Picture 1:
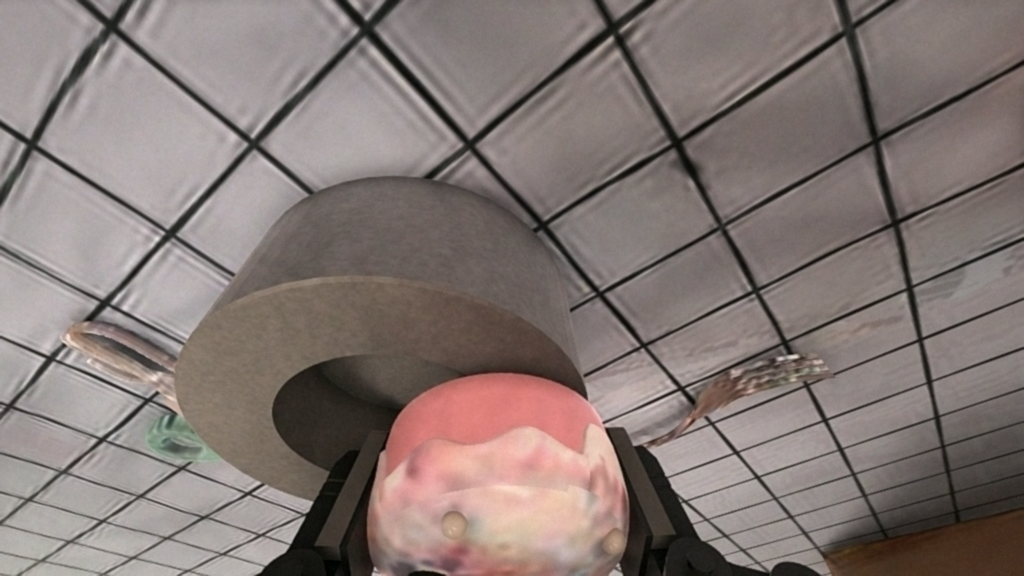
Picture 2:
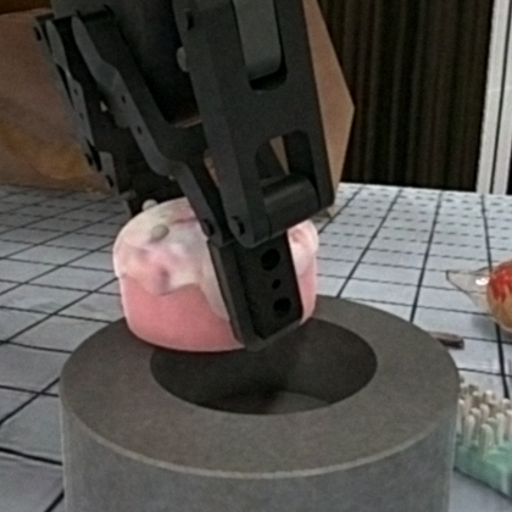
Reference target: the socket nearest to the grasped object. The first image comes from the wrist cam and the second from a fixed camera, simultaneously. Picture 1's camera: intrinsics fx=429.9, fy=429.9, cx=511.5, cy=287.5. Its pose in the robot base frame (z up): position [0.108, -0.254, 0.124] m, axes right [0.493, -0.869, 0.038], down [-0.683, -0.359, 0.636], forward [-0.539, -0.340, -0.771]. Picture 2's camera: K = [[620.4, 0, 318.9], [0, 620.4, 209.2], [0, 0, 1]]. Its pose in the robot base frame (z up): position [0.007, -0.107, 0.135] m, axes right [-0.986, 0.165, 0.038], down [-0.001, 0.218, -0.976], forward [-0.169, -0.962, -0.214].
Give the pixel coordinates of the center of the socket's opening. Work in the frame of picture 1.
[394, 430]

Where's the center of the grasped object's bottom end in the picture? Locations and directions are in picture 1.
[498, 442]

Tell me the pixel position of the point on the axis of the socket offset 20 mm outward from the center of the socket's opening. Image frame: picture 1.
[381, 497]

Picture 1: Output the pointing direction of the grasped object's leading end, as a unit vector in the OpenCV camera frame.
[-0.04, -0.57, 0.82]

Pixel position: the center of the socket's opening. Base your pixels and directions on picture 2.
[265, 354]

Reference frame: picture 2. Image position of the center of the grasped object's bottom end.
[223, 311]

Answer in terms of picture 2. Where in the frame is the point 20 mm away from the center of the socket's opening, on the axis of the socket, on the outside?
[266, 293]

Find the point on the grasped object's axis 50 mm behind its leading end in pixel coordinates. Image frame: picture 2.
[212, 170]

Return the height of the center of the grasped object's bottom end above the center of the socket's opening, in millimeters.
3.1 mm

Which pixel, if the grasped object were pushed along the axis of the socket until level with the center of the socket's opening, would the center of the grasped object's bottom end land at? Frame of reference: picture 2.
[223, 319]

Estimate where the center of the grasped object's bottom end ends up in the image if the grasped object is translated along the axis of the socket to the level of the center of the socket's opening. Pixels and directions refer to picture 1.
[497, 433]

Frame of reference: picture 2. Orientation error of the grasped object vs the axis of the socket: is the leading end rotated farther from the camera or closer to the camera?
Farther

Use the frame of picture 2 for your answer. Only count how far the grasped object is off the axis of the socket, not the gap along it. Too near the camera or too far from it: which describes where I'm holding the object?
Too far from it.

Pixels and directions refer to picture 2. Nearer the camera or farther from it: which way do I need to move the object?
Nearer the camera.

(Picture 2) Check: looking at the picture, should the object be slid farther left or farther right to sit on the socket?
Farther right

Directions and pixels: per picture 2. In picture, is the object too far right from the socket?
No

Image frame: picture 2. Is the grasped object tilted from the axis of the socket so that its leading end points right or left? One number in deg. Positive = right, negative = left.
4

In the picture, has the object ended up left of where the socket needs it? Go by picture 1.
No

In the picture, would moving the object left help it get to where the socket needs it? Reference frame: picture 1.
Yes
